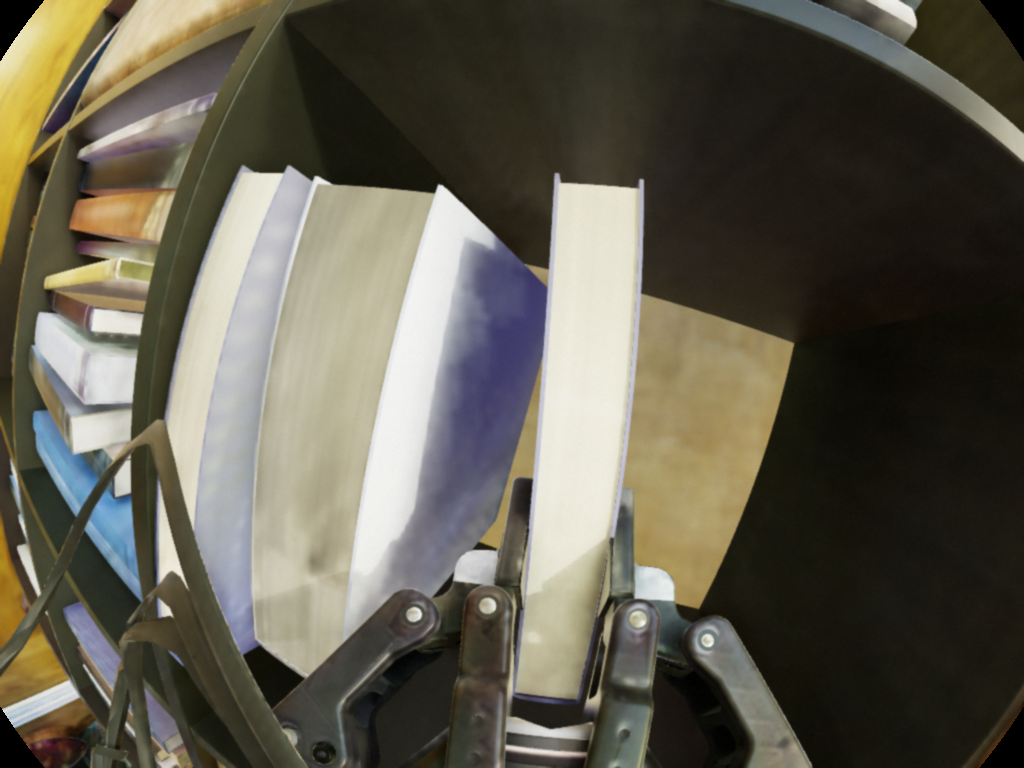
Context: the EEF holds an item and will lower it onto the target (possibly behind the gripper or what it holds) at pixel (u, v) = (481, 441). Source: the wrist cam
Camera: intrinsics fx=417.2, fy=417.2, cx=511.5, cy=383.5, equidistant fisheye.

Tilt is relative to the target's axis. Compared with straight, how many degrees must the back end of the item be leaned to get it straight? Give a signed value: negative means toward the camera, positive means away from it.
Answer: -2°

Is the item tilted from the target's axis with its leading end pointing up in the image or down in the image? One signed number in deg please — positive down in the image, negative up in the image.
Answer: 12

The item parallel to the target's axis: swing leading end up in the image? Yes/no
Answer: Yes

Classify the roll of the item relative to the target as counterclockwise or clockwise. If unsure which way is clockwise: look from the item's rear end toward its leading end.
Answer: Counterclockwise

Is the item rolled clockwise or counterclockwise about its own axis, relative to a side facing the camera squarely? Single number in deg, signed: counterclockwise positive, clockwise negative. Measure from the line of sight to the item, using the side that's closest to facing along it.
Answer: 10
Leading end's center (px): (559, 409)
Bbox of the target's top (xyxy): [341, 181, 558, 700]
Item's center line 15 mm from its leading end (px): (586, 412)
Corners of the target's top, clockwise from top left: (439, 181), (558, 298), (496, 520), (341, 700)
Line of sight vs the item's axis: 87 deg
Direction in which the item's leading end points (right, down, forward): [-0.98, -0.09, 0.16]
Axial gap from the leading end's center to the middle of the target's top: 36.3 mm
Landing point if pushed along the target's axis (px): (497, 390)
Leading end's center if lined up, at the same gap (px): (542, 462)
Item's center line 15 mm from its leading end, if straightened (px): (585, 417)
